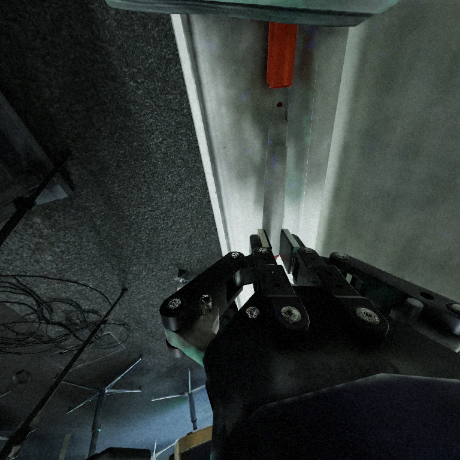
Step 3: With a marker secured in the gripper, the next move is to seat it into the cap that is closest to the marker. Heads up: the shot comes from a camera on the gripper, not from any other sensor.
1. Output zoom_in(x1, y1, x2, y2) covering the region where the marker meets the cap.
zoom_in(240, 70, 340, 170)
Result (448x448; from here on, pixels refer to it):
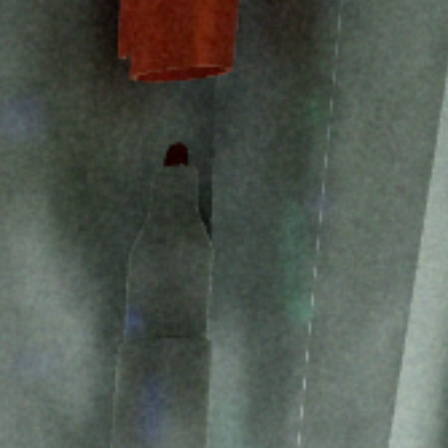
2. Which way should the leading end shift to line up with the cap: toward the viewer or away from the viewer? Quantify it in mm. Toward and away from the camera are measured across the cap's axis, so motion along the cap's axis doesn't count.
Can't tell exactly from this view: somewhere between 10.0 mm toward and 4.0 mm away. I'd look again from closer, or from another side.
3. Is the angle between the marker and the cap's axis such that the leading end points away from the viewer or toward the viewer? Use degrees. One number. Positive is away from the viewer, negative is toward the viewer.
16.1
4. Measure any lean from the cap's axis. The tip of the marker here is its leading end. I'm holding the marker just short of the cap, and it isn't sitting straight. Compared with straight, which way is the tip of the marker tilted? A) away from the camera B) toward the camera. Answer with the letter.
A
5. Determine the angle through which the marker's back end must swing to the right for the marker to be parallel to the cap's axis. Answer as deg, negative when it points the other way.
-1.2
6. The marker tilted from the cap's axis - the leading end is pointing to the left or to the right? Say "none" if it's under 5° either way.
none
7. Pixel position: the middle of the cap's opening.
[180, 74]
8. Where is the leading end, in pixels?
[177, 144]
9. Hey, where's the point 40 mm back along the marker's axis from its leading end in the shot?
[161, 406]
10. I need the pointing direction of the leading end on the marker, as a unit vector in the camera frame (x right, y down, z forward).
[0.00, -0.96, -0.27]
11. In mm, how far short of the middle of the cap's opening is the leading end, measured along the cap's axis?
9.3 mm
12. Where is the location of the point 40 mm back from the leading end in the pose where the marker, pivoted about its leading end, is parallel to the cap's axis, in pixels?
[156, 403]
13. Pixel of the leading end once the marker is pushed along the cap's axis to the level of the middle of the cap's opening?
[183, 72]
